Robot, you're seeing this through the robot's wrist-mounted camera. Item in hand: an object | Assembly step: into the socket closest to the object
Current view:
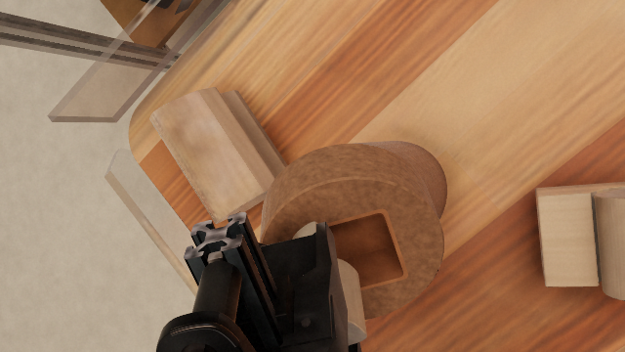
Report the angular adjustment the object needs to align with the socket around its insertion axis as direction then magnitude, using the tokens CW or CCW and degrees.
CW 14

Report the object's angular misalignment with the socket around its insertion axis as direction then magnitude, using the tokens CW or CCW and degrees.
CCW 14

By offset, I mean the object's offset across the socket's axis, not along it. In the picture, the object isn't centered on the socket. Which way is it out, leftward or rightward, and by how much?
Leftward, 14 mm
